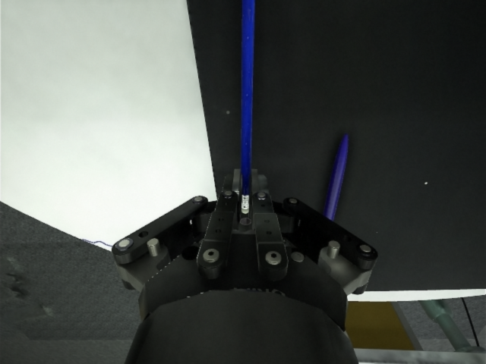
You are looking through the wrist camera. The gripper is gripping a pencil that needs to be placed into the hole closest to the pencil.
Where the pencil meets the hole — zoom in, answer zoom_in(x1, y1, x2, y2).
zoom_in(190, 170, 290, 270)
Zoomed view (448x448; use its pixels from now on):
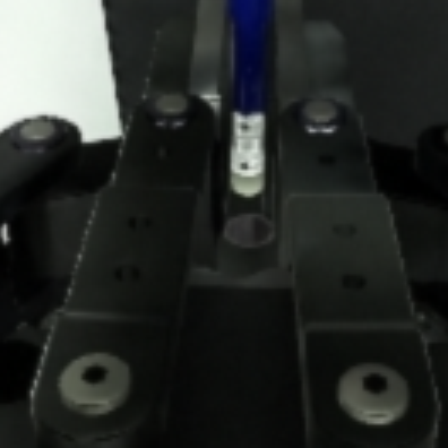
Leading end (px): (247, 192)
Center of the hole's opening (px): (249, 230)
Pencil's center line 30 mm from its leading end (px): (250, 39)
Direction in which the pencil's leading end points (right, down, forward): [-0.01, 0.91, 0.41]
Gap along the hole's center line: 12 mm
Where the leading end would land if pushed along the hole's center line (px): (248, 242)
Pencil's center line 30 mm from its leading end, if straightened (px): (246, 49)
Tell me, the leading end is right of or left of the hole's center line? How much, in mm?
0 mm
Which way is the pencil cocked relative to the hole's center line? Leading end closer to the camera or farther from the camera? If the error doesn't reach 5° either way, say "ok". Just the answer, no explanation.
Closer
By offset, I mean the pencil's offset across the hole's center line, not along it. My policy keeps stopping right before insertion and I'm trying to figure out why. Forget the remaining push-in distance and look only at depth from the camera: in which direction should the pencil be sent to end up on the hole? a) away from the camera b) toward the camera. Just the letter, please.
a
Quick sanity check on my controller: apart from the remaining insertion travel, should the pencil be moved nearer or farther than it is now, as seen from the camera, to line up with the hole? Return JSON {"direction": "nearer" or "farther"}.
{"direction": "farther"}
